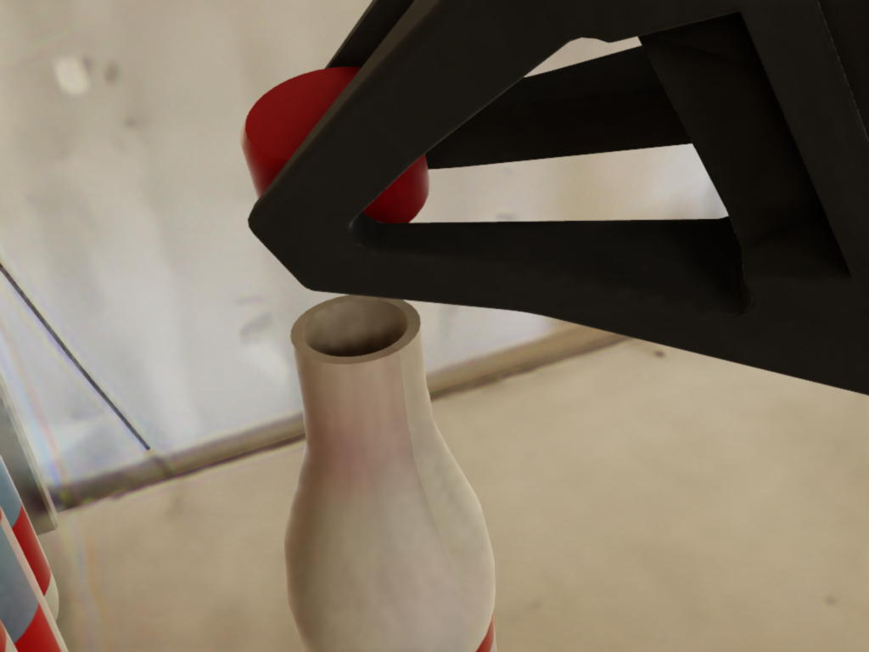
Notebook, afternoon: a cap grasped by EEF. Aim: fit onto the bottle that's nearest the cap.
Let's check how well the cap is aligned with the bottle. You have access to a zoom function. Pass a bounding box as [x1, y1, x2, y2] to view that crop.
[40, 10, 510, 480]
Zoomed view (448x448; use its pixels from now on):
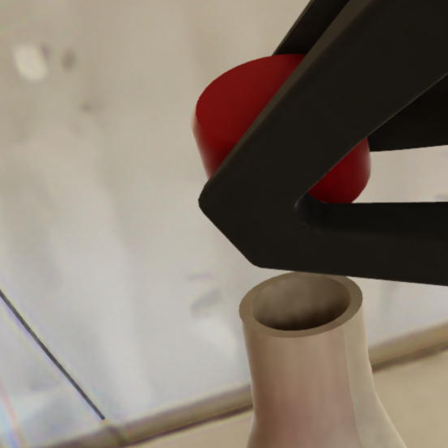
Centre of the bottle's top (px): (300, 301)
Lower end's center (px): (291, 175)
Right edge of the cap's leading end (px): (371, 159)
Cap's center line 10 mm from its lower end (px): (278, 121)
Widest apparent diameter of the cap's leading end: 162 px
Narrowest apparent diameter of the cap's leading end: 99 px
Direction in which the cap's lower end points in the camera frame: [0.13, 0.68, 0.72]
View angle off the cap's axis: 53°
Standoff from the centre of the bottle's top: 23.5 mm
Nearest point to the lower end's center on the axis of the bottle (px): (282, 174)
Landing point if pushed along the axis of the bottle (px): (309, 302)
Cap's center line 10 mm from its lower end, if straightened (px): (283, 113)

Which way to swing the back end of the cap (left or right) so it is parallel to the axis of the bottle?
Right

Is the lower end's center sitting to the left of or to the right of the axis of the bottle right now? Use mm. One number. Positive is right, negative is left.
+1.4

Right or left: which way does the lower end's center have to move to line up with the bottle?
Left

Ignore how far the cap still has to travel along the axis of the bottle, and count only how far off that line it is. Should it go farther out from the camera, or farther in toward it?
Farther out from the camera, 0.6 mm.

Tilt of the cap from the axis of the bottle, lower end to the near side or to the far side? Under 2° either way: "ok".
Far side

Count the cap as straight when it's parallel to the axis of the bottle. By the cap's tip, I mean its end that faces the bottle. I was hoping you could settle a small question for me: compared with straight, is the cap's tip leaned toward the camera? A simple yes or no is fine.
No
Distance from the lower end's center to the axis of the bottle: 1.5 mm
